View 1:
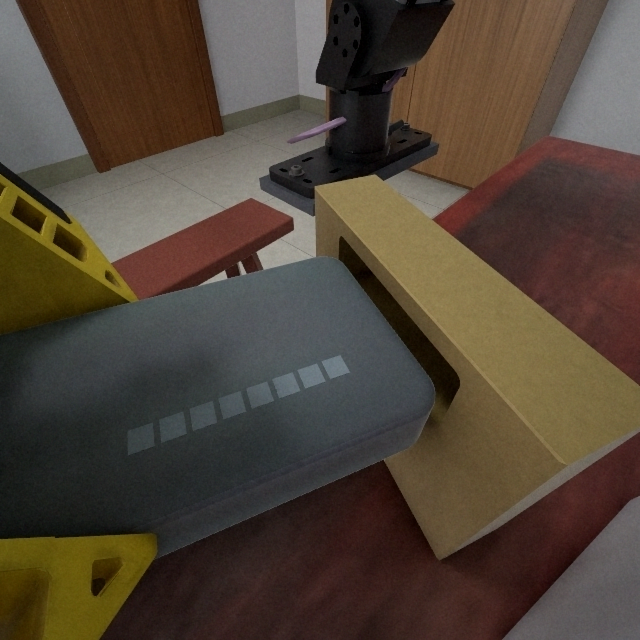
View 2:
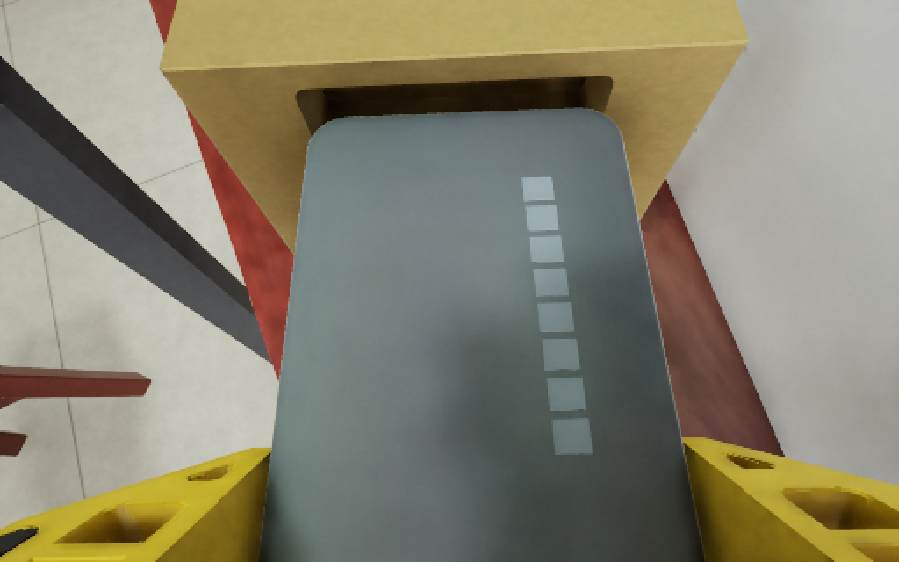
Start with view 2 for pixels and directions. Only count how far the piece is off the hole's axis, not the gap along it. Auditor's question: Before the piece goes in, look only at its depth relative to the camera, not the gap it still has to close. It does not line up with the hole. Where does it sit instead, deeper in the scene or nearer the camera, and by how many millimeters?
Deeper in the scene, 4.7 mm

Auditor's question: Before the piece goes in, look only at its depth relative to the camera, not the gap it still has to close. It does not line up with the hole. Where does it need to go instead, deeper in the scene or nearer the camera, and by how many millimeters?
Nearer the camera, 4.7 mm

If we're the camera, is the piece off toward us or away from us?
away from us

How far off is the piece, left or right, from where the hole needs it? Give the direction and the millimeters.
1.9 mm right

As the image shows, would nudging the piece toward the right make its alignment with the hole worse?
Yes
